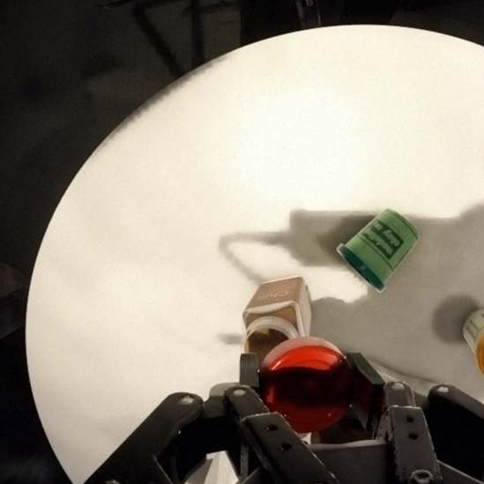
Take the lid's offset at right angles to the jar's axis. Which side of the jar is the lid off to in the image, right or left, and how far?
Right, 22 mm

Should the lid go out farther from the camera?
Yes

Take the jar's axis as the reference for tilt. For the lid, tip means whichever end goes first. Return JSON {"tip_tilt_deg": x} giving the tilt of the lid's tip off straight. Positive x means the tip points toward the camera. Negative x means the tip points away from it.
{"tip_tilt_deg": -11}

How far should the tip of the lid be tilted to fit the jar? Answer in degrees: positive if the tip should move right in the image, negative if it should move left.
+12°

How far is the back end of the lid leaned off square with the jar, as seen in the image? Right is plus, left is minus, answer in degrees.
12°
